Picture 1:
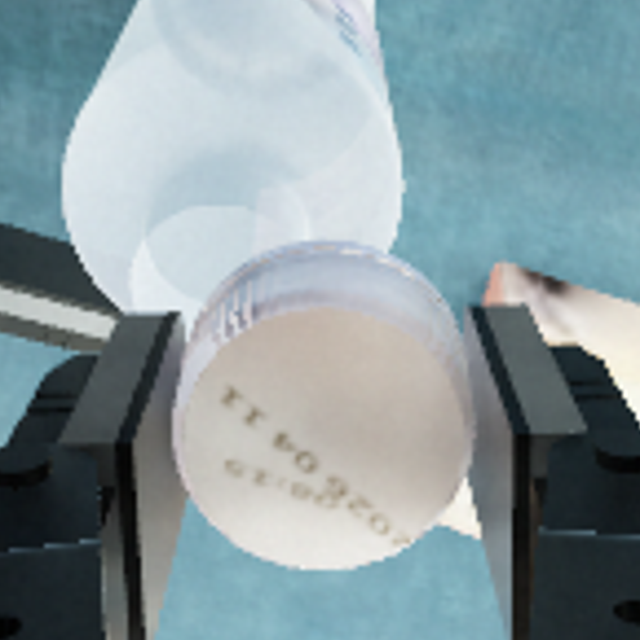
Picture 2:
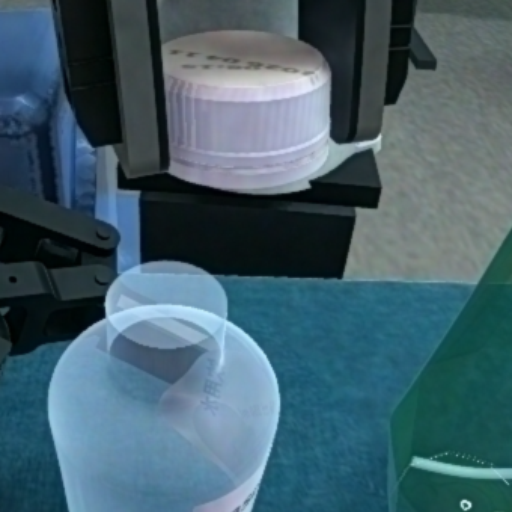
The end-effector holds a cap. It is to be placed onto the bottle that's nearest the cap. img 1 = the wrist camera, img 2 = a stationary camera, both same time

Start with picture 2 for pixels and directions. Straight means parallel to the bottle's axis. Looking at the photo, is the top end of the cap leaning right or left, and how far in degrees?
Left, 3°
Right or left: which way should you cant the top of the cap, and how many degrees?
Right, 3 degrees
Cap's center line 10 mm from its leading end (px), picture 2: (237, 93)
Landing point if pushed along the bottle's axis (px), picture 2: (227, 278)
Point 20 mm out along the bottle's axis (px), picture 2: (167, 224)
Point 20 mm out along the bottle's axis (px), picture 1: (210, 353)
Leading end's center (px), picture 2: (238, 144)
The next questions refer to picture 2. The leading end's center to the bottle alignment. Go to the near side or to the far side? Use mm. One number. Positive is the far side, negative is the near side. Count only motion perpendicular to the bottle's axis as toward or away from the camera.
-8.1
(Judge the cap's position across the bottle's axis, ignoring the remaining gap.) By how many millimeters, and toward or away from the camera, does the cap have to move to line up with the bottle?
8.1 mm toward the camera.
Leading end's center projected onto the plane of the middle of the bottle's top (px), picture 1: (320, 258)
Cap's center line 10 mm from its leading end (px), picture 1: (325, 407)
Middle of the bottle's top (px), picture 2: (166, 301)
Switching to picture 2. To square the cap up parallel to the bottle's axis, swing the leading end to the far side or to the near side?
Far side
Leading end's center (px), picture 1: (325, 373)
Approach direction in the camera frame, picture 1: [-0.03, -0.33, 0.94]
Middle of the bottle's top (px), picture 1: (219, 286)
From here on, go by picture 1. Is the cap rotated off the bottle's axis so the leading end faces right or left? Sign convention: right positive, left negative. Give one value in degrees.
1
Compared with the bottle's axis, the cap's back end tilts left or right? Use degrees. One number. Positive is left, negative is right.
1
